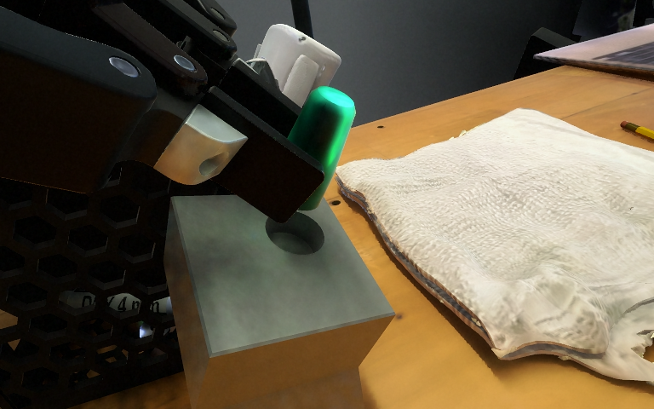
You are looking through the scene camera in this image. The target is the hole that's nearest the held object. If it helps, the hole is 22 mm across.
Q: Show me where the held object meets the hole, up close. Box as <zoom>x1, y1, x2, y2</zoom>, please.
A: <zoom>140, 60, 420, 340</zoom>
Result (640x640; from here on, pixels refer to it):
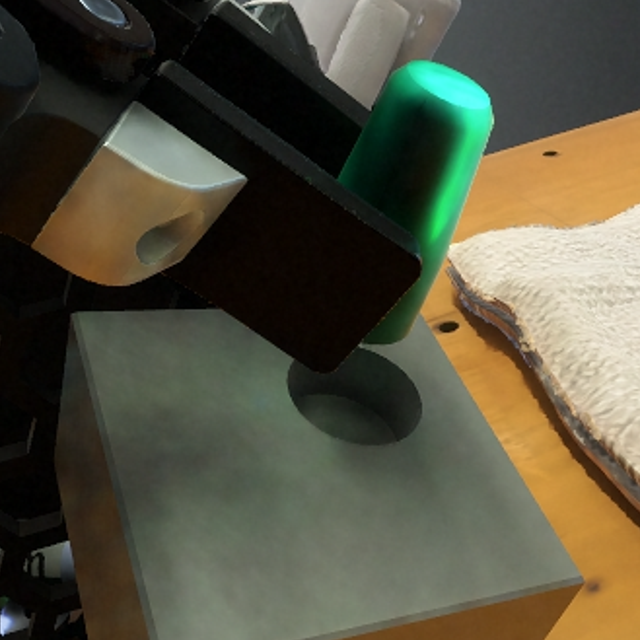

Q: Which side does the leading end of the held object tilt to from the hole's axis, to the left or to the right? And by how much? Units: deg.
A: Left, 4 degrees

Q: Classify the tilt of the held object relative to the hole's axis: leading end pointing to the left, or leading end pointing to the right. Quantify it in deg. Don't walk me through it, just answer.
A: Left, 4 degrees

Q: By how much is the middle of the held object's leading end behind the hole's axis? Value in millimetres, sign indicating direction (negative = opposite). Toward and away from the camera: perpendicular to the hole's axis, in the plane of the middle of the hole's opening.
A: -1.7

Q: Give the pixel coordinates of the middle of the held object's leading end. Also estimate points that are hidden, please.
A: (355, 301)

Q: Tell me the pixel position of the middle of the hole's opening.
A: (355, 392)

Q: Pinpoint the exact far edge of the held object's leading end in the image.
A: (367, 270)

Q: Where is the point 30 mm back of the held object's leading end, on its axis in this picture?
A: (439, 118)

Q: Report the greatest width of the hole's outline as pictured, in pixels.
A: 141 px

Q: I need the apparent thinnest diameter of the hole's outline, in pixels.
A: 93 px

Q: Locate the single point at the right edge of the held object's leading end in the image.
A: (412, 327)

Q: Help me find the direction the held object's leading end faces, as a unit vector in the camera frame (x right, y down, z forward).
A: [-0.39, 0.73, 0.56]

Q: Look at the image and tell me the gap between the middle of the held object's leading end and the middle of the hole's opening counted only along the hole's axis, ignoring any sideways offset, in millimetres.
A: 17.3 mm

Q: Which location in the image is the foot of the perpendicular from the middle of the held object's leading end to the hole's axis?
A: (388, 306)

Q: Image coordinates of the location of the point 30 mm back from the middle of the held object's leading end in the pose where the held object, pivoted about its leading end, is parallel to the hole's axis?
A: (421, 113)

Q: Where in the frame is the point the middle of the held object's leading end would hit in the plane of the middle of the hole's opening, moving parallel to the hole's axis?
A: (324, 388)
